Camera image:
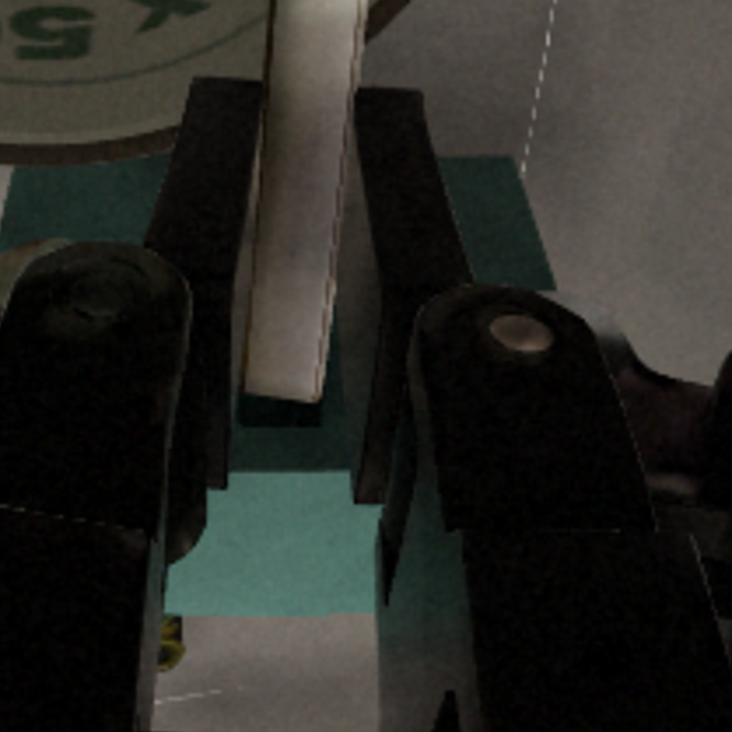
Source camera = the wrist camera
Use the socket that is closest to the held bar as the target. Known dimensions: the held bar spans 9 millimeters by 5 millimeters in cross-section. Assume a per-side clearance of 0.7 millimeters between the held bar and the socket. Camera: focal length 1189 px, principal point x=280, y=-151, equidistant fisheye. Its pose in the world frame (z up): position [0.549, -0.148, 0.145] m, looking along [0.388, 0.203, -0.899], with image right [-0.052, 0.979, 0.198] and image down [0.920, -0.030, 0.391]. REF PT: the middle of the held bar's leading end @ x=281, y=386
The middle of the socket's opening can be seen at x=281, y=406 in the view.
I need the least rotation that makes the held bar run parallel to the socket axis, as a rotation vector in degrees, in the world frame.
[0, 7, 3]

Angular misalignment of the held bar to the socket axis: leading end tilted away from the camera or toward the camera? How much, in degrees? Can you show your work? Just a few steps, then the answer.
If it were straight, the held bar would be seen about 41° from end-on
It's seen about 49° from end-on
Its rear end leans 49 - 41 = 8° away from the camera, so its leading end points toward the camera
So: Toward, 8°

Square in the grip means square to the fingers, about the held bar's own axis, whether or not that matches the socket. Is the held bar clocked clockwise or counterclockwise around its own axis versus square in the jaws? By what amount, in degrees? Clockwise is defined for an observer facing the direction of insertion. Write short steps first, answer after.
Across its leading end, its midline runs from x=241, y=380 to x=321, y=392
Square in the fingers, that would run from x=240, y=383 to x=322, y=389
So it's rolled about 6° clockwise
So: Clockwise, 6°

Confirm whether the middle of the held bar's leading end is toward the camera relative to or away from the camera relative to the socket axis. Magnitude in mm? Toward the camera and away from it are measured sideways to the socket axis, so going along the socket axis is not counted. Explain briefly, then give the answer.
Leading end at x=281, y=386, socket at x=281, y=406
Gap along the axis ≈ 5.5 mm
Pushed straight in, it lands at x=278, y=417
Its miss has a component of 10.6 px toward the camera
Scale that way ≈ 6.45 px/mm
Offset = 10.6 / 6.45 = 1.6 mm
So: Toward, 1.6 mm

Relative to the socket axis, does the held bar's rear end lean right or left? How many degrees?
Right, 1°

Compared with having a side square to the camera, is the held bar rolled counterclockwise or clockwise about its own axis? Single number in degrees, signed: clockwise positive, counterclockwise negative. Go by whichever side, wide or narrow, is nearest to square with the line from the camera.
4

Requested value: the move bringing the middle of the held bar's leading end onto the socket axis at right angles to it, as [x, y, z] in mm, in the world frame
[0.0, 0.6, -1.5]

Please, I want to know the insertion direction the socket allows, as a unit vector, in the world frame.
[1.00, 0.00, 0.00]
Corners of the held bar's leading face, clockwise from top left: x=245, y=367, x=324, y=378, x=319, y=406, x=237, y=394
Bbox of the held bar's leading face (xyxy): [237, 367, 324, 406]
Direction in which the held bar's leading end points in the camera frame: [-0.07, 0.96, 0.26]
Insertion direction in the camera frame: [-0.05, 0.92, 0.39]
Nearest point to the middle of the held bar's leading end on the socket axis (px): x=284, y=376
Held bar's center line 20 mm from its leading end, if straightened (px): x=291, y=258
